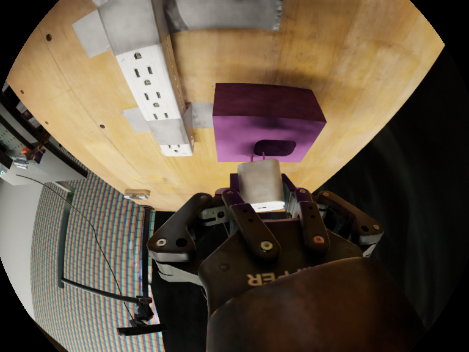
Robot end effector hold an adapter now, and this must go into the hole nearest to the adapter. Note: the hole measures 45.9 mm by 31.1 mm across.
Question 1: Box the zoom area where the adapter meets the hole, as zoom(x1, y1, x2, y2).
zoom(170, 100, 320, 250)
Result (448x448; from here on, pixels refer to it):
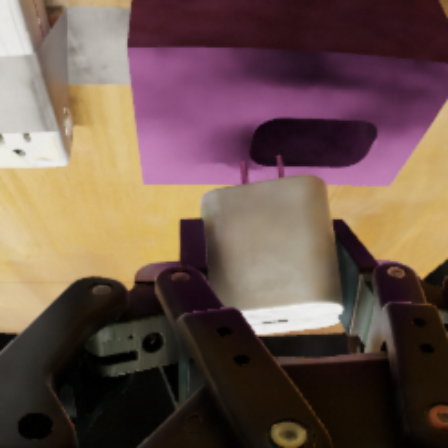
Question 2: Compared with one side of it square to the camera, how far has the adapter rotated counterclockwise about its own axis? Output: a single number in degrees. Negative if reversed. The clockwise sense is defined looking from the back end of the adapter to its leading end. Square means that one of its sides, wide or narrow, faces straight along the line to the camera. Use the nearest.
8
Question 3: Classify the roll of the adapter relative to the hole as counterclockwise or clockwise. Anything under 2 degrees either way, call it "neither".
Counterclockwise
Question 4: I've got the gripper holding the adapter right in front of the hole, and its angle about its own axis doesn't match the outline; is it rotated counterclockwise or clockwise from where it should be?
It's rotated 19° counterclockwise from where it should be.
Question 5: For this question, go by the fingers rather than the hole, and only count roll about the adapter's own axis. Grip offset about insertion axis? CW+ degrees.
-20°
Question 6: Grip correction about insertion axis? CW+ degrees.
+20°
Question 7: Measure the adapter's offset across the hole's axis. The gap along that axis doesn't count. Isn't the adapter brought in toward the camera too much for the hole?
Yes
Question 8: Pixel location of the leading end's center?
(261, 160)
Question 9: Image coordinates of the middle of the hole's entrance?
(313, 144)
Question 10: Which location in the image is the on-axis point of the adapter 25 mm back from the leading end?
(267, 224)
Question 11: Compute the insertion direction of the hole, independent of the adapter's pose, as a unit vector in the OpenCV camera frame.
[-0.02, -0.90, 0.43]
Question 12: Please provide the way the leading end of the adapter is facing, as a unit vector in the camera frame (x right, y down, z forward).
[-0.01, -0.89, 0.45]
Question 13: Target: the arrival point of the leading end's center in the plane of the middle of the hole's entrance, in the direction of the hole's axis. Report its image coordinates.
(259, 141)
